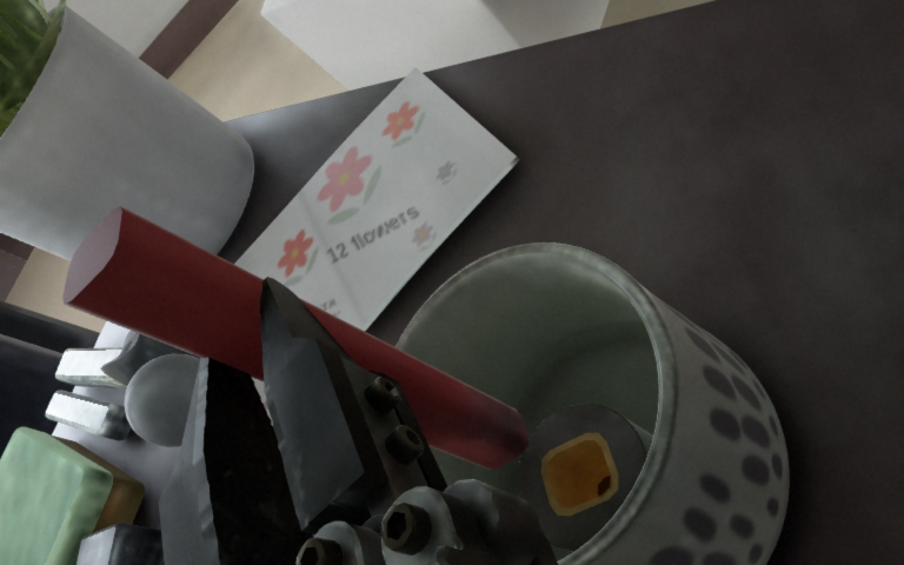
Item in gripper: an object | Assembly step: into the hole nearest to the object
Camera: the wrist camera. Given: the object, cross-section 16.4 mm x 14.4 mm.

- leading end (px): x=502, y=439
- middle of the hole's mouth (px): x=578, y=473
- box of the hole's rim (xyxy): [547, 440, 610, 507]
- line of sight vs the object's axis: 38°
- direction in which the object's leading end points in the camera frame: [0.62, 0.41, 0.67]
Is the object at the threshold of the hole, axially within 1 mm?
no
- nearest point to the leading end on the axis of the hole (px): x=536, y=454
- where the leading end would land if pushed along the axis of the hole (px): x=545, y=458
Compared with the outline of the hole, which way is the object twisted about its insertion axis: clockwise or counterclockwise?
It's twisted counterclockwise.
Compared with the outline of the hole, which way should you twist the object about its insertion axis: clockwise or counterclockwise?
Twist it clockwise.
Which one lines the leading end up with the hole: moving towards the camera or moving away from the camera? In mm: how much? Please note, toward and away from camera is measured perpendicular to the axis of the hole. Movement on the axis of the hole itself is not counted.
12.6 mm towards
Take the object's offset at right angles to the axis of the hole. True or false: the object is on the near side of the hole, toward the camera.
False
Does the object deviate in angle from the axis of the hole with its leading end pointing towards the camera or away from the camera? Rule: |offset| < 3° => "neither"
neither
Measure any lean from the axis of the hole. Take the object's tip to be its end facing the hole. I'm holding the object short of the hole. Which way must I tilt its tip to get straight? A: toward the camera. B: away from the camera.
B
